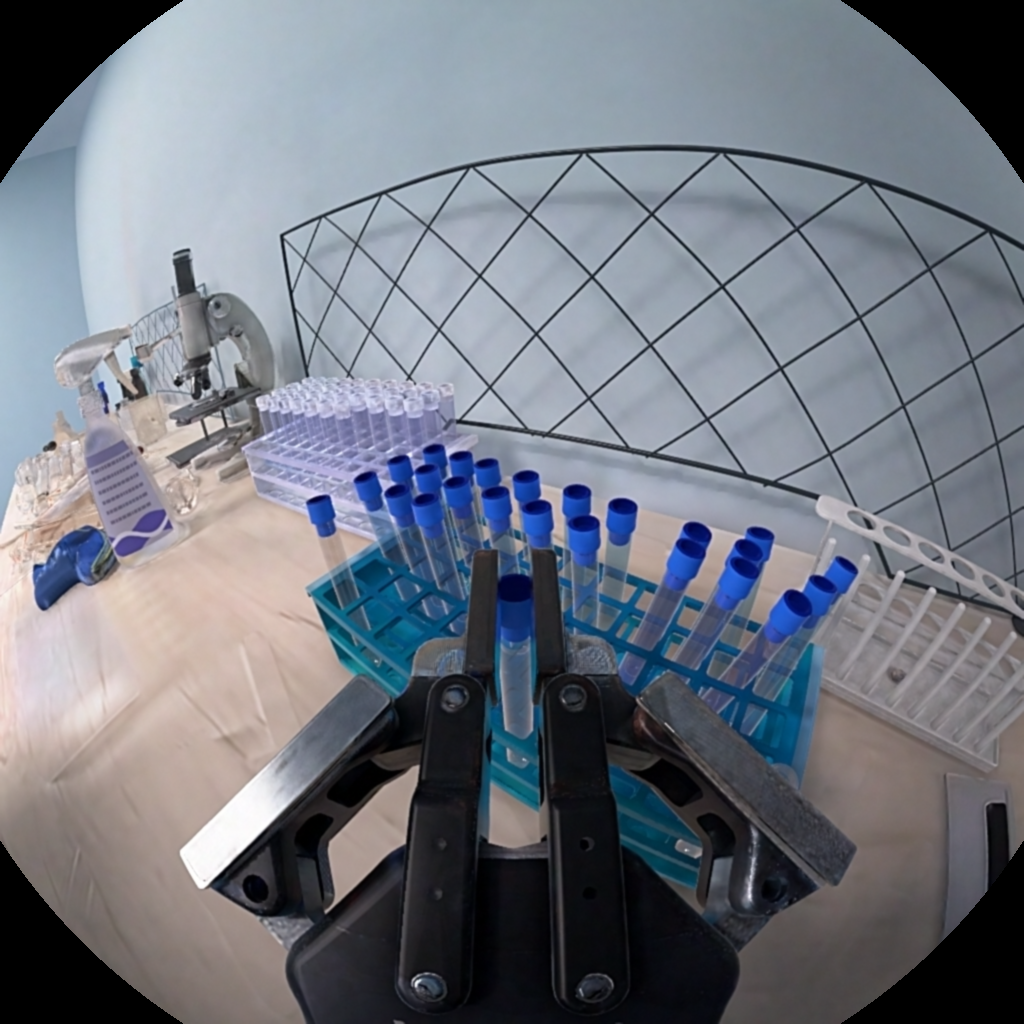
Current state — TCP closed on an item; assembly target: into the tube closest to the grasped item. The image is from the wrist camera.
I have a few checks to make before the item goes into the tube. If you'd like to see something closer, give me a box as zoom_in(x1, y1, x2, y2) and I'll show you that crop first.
zoom_in(460, 560, 570, 670)
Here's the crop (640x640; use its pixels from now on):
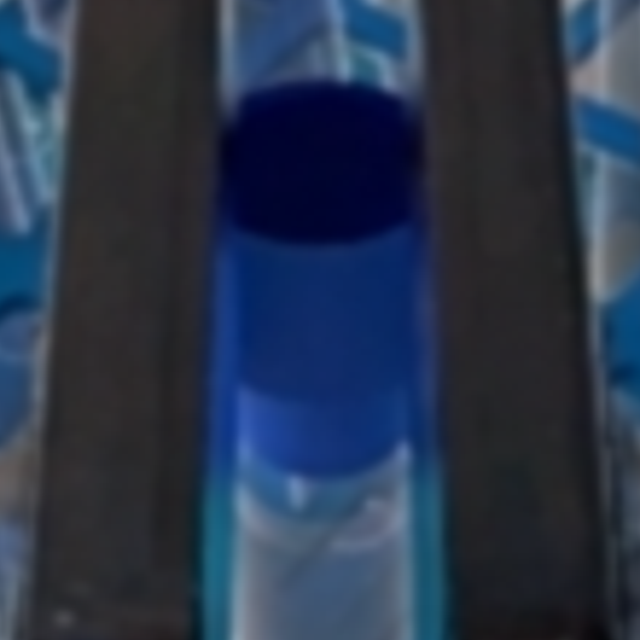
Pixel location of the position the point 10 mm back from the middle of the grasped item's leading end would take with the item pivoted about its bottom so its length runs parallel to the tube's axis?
(320, 295)
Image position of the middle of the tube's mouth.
(323, 453)
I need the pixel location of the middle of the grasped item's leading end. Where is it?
(324, 422)
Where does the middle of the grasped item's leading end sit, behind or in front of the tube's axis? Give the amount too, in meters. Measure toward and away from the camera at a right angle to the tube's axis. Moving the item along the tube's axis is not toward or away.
0.0001 m in front
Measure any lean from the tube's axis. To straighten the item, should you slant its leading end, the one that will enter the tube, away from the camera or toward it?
away
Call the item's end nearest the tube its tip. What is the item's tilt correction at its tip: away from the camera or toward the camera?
The tip needs 3° away from the camera.
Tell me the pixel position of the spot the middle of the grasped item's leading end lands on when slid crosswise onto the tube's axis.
(322, 422)
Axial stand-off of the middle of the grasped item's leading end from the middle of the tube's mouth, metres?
0.0027 m
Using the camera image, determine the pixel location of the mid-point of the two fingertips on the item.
(318, 55)
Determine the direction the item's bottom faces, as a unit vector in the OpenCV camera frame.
[0.02, 0.87, 0.49]
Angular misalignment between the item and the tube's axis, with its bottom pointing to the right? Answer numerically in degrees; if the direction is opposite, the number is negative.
-1
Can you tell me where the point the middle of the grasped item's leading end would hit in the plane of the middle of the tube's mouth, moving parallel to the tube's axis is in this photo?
(326, 454)
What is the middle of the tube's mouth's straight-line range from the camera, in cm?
13.6 cm
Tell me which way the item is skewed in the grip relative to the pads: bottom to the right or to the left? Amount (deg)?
1° right
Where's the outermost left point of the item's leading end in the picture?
(232, 425)
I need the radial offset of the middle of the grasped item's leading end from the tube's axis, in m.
0.0001
